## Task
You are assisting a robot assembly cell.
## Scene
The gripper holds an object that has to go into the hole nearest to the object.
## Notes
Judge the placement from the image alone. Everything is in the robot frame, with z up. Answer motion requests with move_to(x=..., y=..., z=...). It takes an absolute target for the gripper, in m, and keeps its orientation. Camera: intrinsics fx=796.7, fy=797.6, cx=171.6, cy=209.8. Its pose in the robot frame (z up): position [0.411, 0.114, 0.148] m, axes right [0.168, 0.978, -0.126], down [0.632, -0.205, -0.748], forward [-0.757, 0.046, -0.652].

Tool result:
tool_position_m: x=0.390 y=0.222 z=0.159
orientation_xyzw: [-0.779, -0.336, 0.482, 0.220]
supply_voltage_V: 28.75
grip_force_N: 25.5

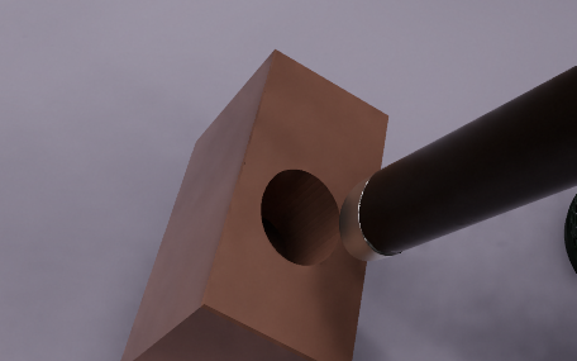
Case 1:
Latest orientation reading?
[-0.779, -0.336, 0.482, 0.220]
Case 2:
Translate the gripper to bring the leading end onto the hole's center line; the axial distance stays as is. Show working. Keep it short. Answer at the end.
Now at x=0.390 y=0.222 z=0.159
Move by x=-0.006 y=-0.005 z=0.006
x: 0.390 - 0.006 = 0.384
y: 0.222 - 0.005 = 0.217
z: 0.159 + 0.006 = 0.165
=> move_to(x=0.384, y=0.217, z=0.165)
